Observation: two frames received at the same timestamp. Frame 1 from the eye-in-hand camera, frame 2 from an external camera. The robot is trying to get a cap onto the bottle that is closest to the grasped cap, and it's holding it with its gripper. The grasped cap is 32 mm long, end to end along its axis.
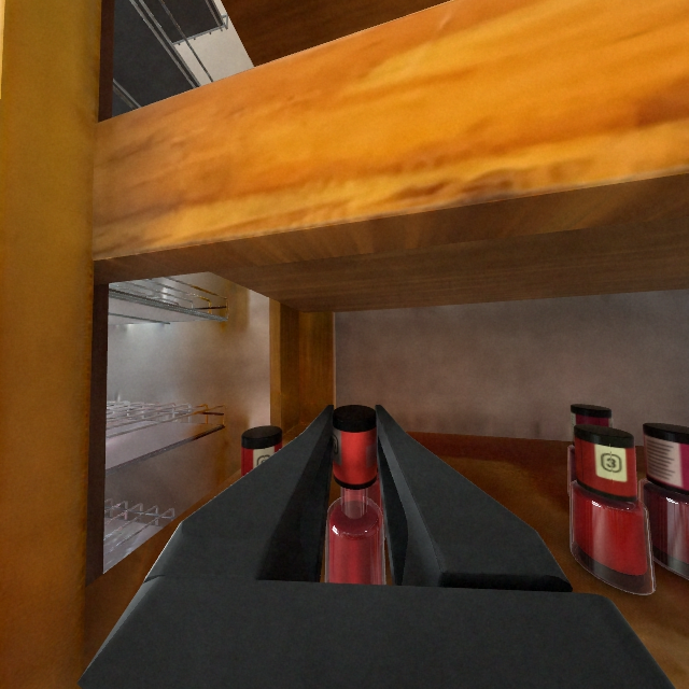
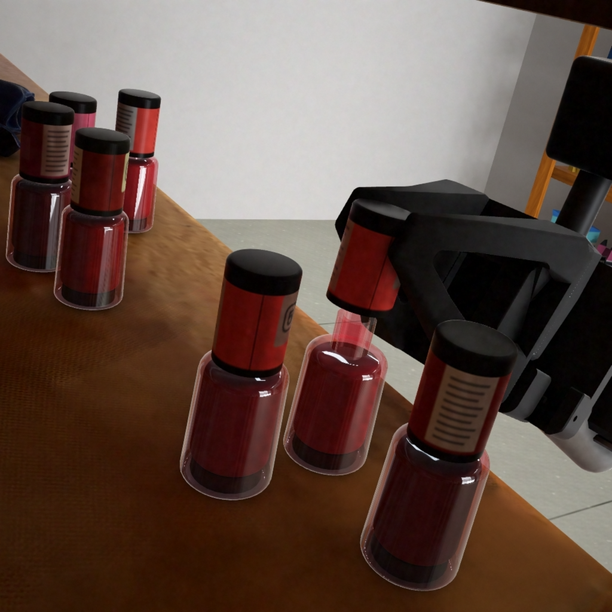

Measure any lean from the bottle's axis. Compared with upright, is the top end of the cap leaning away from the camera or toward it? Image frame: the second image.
away
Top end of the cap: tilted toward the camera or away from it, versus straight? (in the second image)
Away
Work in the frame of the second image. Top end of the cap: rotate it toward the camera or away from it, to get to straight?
Toward
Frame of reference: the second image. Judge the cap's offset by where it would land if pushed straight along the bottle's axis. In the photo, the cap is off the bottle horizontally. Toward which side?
The left side
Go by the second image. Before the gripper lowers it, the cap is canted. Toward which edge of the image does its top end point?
Right
